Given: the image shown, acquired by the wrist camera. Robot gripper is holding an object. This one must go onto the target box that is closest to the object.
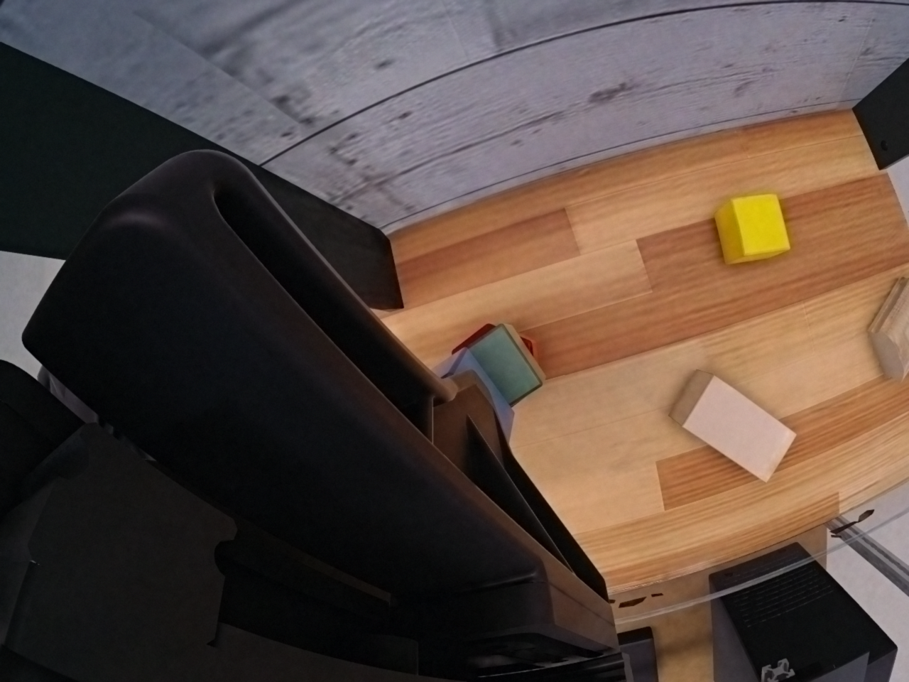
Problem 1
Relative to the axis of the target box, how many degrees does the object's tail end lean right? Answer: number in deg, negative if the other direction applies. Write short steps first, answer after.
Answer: Leading end at (459, 399)
10 mm back along its center line: (454, 411)
If it were straight, that would be at (452, 404)
The difference has a component of 1.4 px right
At about 2.85 px/mm, that's 1.4 / 2.85 = 0.5 mm
Its tail end leans asin(0.5 / 10) = 3° that way, so its leading end points left
Answer: +3

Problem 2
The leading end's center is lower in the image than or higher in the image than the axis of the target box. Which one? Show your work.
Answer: Leading end at (459, 399), target box at (491, 374)
Gap along the axis ≈ 12.5 mm
Pushed straight on, it lands at (467, 395)
Its miss has a component of 21.3 px down in the image
Scale that way ≈ 2.57 px/mm
Offset = 21.3 / 2.57 = 8.3 mm
Answer: lower

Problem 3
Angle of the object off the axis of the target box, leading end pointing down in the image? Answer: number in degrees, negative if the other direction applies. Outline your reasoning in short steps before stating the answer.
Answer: Leading end at (459, 399)
10 mm back along its center line: (454, 411)
If it were straight, that would be at (452, 404)
The difference has a component of 7.4 px down in the image
At about 2.89 px/mm, that's 7.4 / 2.89 = 2.6 mm
Its tail end leans asin(2.6 / 10) = 15° that way, so its leading end points up in the image
Answer: -15

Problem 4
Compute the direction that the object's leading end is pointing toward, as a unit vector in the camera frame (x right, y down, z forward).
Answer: [0.19, -0.27, 0.94]
